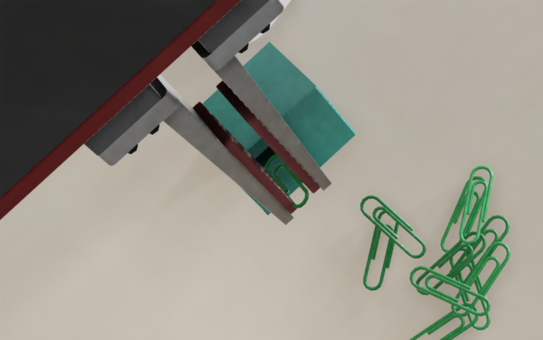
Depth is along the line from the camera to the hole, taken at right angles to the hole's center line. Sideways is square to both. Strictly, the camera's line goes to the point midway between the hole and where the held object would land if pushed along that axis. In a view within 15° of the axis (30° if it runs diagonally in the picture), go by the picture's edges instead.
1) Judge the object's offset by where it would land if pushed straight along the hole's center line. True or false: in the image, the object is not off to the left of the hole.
True
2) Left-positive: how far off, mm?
-2.1 mm
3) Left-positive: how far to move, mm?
2.1 mm
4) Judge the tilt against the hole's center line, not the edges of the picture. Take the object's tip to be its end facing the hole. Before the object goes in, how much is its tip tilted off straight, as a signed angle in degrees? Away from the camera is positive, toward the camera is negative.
+1.9°
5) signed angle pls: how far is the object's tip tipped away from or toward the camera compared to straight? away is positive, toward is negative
+1.9°
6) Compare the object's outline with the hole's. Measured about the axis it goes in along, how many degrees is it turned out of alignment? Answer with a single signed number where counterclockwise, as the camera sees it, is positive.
+9.8 degrees
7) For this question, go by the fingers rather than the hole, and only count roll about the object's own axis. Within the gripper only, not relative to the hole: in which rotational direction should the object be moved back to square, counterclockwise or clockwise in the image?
Clockwise
